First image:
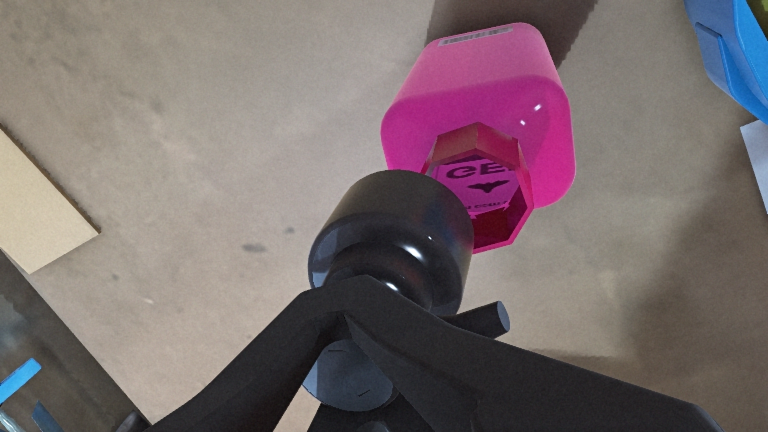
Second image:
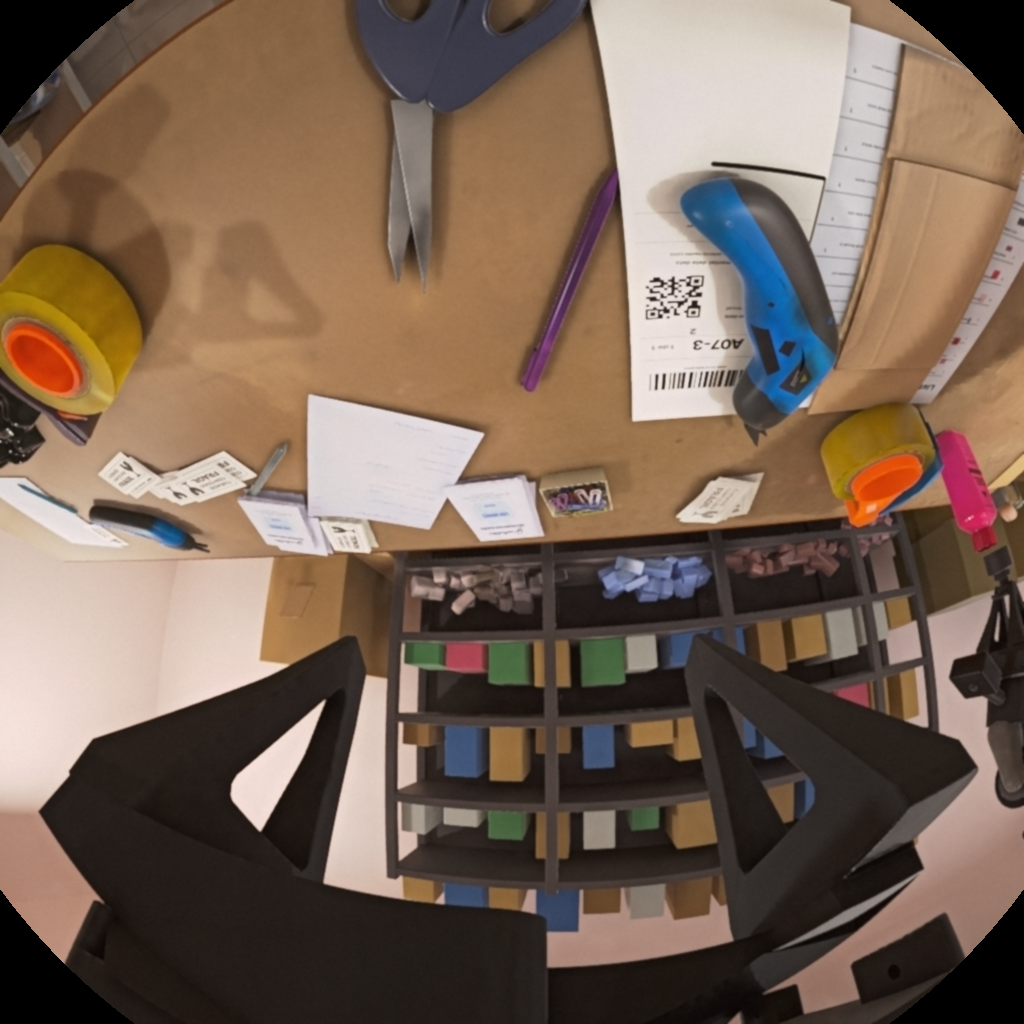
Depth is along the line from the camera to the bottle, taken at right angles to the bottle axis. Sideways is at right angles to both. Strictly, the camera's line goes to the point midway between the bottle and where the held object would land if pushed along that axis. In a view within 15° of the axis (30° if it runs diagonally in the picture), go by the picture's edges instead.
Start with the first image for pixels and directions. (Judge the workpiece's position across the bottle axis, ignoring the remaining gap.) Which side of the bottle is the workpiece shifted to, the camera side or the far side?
The far side, 8.6 mm.

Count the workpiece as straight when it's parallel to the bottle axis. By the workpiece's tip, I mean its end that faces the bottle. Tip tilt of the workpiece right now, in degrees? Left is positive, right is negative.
-4°

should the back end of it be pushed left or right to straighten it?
right

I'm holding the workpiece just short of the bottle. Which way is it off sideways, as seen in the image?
Left.

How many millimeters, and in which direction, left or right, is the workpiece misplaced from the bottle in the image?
15.5 mm, left

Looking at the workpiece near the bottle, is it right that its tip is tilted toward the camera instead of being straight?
Yes

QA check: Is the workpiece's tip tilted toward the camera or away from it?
The tip is tilted 3° toward the camera.
